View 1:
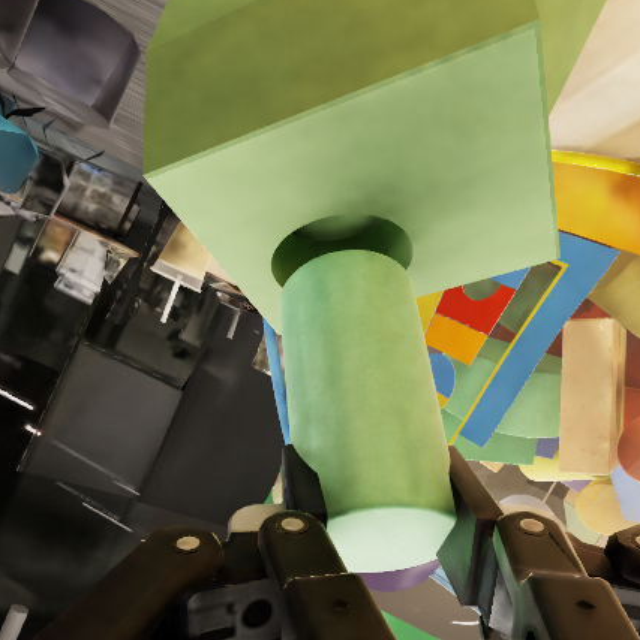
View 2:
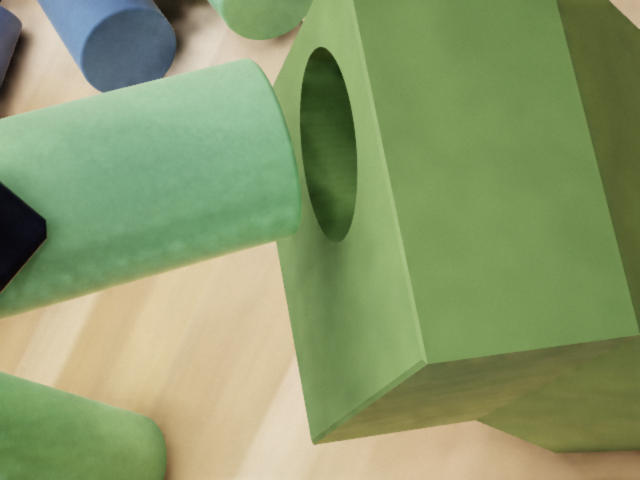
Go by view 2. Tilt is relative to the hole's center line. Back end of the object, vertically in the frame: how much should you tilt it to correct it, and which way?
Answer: 9°, up
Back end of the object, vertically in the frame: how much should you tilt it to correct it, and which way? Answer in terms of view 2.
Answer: 9°, up
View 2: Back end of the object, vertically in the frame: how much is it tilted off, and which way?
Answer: 9°, down
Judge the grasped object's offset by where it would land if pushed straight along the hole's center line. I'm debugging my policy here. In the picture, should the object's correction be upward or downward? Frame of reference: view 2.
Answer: Downward
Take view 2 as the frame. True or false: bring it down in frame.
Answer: True
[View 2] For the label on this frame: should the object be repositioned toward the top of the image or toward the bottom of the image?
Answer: Bottom
